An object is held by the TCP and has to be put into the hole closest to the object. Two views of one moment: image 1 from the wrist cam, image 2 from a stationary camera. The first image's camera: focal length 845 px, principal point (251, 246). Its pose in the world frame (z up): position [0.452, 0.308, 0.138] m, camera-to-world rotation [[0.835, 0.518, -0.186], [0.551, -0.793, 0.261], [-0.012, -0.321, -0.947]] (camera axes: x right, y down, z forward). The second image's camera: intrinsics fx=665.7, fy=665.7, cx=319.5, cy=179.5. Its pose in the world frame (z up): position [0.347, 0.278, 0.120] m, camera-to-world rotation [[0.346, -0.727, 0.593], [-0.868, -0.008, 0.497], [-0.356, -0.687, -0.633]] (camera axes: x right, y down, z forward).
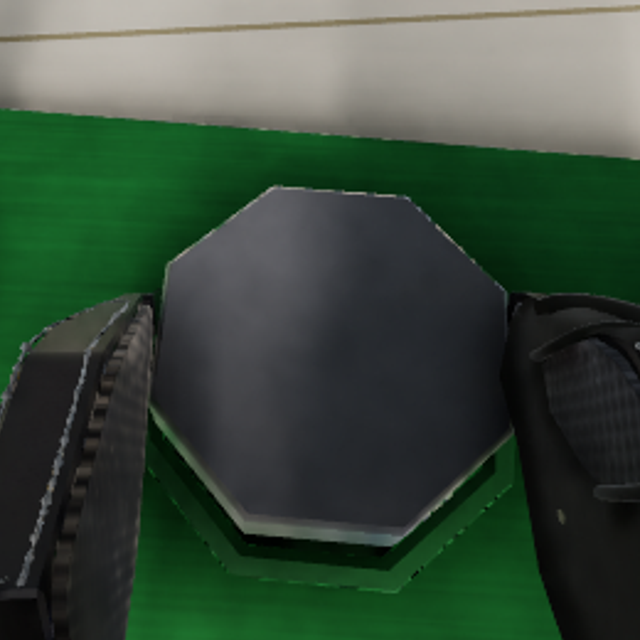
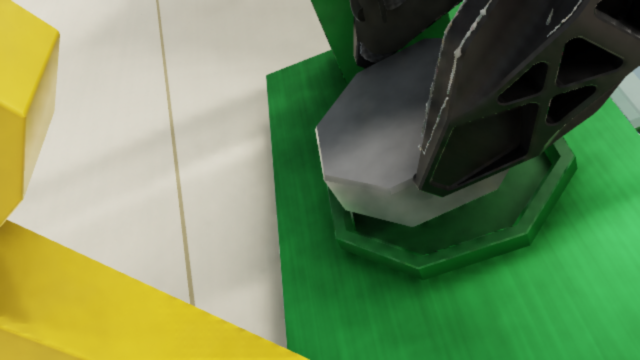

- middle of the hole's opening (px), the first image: (325, 385)
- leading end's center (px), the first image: (325, 371)
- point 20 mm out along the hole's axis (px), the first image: (336, 357)
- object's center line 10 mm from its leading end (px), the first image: (332, 347)
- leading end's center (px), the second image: (430, 144)
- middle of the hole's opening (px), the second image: (439, 165)
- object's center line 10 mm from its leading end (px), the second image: (412, 112)
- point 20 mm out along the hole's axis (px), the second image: (416, 98)
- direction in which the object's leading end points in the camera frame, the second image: [0.47, 0.65, 0.60]
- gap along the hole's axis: 7.4 mm
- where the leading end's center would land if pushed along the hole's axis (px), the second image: (438, 167)
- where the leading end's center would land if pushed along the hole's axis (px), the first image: (321, 380)
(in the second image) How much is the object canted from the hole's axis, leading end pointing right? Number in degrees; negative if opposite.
7
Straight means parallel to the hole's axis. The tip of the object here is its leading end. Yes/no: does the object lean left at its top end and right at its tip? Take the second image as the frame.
yes
